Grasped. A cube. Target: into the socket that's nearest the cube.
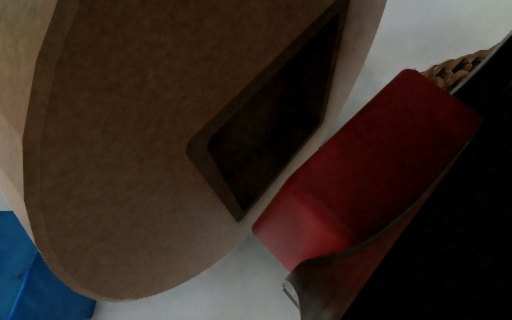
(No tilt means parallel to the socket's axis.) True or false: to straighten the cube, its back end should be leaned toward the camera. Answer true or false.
true

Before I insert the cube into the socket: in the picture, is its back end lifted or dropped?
Dropped

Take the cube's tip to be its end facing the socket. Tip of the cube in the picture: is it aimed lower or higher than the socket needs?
higher

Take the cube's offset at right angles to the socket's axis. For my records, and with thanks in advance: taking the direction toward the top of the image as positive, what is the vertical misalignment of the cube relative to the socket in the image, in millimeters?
-2 mm

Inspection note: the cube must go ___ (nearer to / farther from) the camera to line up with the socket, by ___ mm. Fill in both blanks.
Farther from, 2 mm

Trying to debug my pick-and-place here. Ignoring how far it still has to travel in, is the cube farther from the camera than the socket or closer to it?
Closer
